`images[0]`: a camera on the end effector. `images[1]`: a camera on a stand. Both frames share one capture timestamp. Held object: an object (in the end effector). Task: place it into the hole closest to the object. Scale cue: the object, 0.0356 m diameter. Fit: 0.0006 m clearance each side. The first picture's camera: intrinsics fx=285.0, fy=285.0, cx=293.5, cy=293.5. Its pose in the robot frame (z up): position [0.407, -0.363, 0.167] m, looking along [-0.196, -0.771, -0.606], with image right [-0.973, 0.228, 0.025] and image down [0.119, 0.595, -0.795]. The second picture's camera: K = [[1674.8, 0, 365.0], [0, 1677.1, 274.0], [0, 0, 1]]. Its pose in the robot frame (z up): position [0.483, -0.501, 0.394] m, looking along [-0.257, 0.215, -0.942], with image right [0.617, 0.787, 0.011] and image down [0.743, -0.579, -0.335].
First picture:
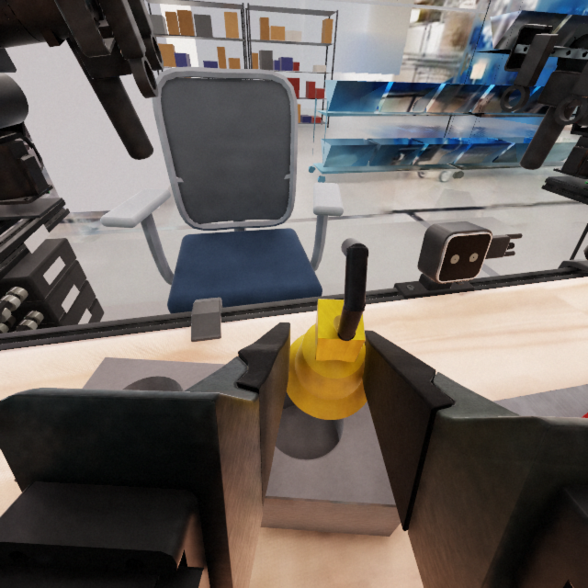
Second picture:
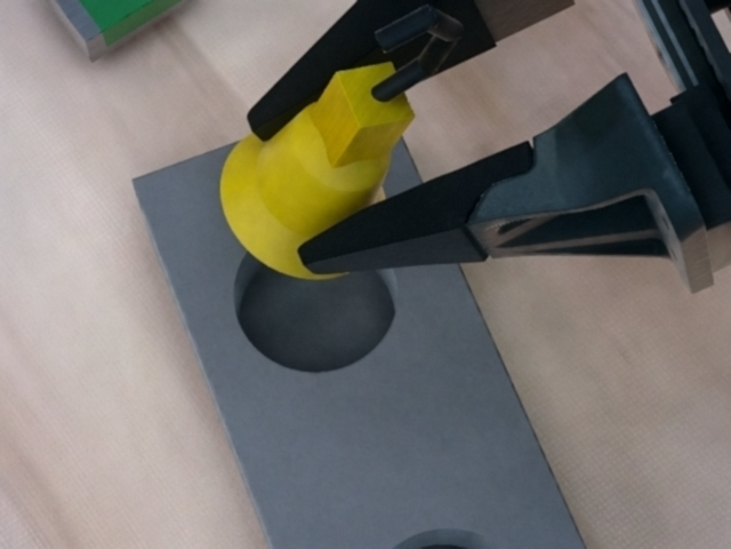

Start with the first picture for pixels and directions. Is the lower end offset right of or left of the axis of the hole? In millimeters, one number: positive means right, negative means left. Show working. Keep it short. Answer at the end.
Lower end at (327, 370), hole at (304, 418)
Gap along the axis ≈ 37.8 mm
Pushed straight in, it lands at (319, 421)
Its miss has a component of 15.6 px right
Scale that way ≈ 2.14 px/mm
Offset = 15.6 / 2.14 = 7.3 mm
Final answer: 7.3

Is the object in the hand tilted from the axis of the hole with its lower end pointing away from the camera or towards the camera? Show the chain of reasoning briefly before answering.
If it were straight, the object would be seen about 38° from end-on
It's seen about 19° from end-on
Its top leans 38 - 19 = 19° towards the camera, so its lower end points away from the camera
Final answer: Away

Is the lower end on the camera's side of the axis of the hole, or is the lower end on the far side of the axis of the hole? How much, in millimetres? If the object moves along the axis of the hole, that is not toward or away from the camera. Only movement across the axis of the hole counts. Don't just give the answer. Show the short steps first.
The first picture: lower end at (327, 370), hole at (304, 418)
The second picture: lower end at (304, 200), hole at (315, 293)
Let g be the gap along the axis, d the offset away from the first picture's camera, and s the offset to the right in the first picture
s ≈ 7.3 mm
In the first picture it looks 17.9 mm out along the axis: 0.49 g + 0.87 d - 0.04 s = 17.9
In the second picture it looks -1.2 mm across the axis (right is positive): -0.98 d - 0.21 s = -1.2
Solving: g = 37.7 mm, d = -0.3 mm
Final answer: Camera's side, 0.3 mm
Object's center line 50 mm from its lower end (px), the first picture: (344, 304)
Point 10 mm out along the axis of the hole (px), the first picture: (305, 406)
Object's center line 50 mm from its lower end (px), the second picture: (389, 74)
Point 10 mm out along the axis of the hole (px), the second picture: (314, 278)
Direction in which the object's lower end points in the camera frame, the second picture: [-0.33, 0.41, 0.85]
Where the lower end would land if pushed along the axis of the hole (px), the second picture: (308, 263)

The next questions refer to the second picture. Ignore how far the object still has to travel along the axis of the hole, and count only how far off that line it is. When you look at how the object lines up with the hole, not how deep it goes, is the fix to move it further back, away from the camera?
No

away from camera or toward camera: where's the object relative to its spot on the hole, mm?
away from camera, 7.2 mm

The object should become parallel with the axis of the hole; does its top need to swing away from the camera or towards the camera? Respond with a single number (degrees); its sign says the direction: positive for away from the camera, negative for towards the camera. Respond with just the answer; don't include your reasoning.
-5

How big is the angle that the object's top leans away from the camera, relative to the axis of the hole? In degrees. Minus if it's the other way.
5
